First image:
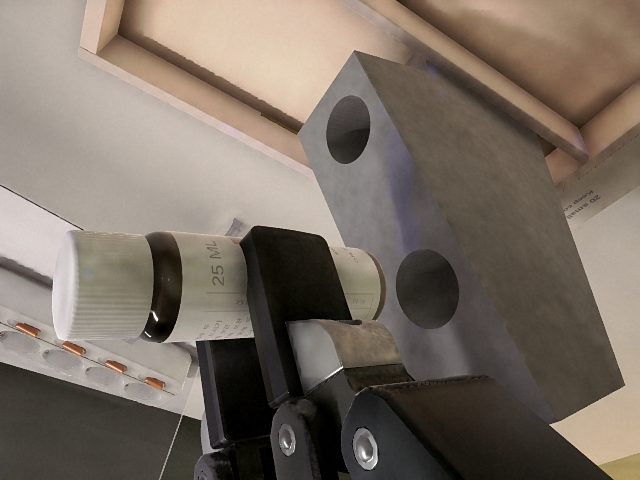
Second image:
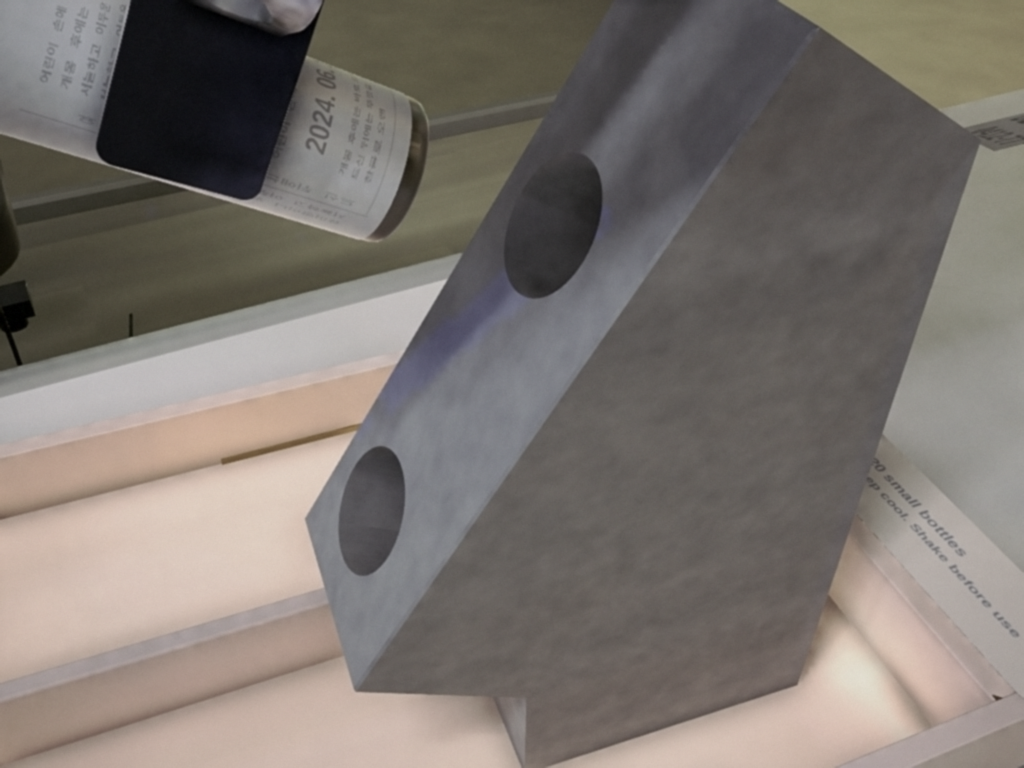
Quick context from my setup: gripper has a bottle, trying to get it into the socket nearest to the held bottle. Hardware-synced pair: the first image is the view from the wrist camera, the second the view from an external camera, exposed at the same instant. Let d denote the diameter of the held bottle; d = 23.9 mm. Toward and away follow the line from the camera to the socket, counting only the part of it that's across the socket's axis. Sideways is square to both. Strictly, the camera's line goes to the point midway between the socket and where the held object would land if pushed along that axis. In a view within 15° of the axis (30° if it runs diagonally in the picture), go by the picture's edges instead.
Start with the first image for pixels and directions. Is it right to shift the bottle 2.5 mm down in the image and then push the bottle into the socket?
No. Swing the bottle's tail end 5.5 degrees down in the image and 2.4 degrees farther from the camera, pivoting on its leading end. Then make that move, and push it straight in.
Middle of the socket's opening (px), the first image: x=425, y=288
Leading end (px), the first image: x=360, y=289
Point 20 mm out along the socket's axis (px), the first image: x=382, y=294
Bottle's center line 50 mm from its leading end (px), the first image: x=200, y=286
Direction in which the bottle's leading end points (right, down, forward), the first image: [0.78, 0.08, 0.62]
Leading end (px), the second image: x=399, y=173
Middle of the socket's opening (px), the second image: x=550, y=225
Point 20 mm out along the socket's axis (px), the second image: x=457, y=187
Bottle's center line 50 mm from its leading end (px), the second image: x=65, y=59
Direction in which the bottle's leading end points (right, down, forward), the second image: [0.85, 0.20, 0.49]
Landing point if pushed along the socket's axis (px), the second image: x=541, y=229
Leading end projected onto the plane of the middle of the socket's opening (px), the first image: x=426, y=281
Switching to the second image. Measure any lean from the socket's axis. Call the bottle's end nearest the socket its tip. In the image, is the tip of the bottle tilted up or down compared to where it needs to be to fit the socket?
up
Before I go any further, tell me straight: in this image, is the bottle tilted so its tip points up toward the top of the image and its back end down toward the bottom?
Yes
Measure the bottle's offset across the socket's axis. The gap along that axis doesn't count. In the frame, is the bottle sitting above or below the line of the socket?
Below
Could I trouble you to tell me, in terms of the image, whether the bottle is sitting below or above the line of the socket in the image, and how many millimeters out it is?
Below, 1.3 mm
